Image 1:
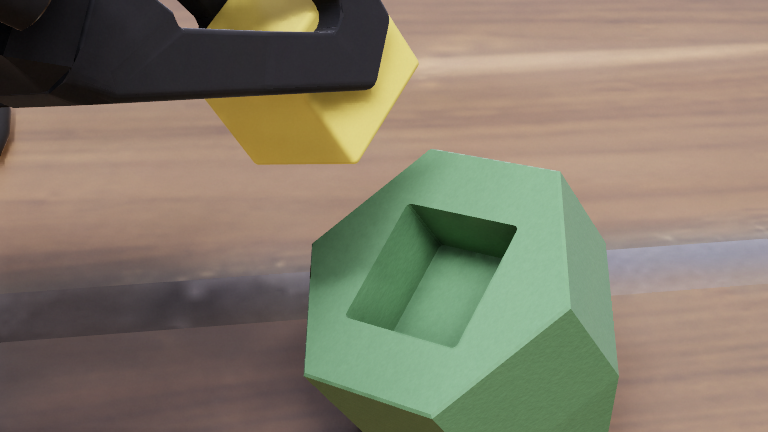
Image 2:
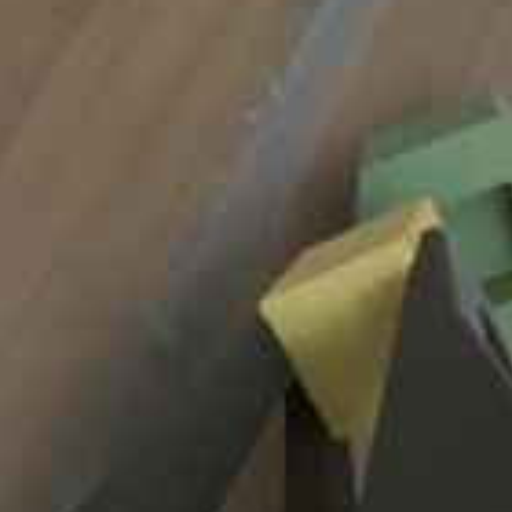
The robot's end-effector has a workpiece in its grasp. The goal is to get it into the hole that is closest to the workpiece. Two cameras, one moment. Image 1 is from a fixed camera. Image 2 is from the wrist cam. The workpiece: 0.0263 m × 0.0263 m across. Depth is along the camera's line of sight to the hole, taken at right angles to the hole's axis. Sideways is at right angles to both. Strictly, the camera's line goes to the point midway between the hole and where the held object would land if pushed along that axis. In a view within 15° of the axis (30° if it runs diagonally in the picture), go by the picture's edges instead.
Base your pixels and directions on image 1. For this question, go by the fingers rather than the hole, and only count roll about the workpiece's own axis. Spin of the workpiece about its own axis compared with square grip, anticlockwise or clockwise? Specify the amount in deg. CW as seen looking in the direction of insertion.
Anticlockwise, 1.2°
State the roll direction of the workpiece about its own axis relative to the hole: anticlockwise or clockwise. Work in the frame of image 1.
Anticlockwise
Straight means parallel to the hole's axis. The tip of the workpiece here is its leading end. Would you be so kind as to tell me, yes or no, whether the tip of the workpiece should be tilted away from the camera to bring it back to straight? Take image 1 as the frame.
Yes
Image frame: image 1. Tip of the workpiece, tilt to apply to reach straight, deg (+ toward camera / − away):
-9.4°
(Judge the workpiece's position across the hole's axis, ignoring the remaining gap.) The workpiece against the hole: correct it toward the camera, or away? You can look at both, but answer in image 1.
toward the camera
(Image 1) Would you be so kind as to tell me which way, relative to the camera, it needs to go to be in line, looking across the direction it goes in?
Toward the camera
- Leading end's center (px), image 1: (338, 115)
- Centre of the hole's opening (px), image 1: (430, 272)
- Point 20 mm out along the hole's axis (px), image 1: (383, 215)
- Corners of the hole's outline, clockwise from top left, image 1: (407, 202), (519, 226), (455, 348), (344, 316)
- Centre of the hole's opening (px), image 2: (473, 256)
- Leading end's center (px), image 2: (396, 285)
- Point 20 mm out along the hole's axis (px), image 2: (479, 295)
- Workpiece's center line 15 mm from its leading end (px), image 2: (380, 317)
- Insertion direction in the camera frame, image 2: [0.02, -0.39, 0.92]
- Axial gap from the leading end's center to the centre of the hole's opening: 31.2 mm
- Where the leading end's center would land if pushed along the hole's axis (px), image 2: (400, 224)
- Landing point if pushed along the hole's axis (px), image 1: (411, 207)
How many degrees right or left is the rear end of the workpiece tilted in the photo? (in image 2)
8.6° left.
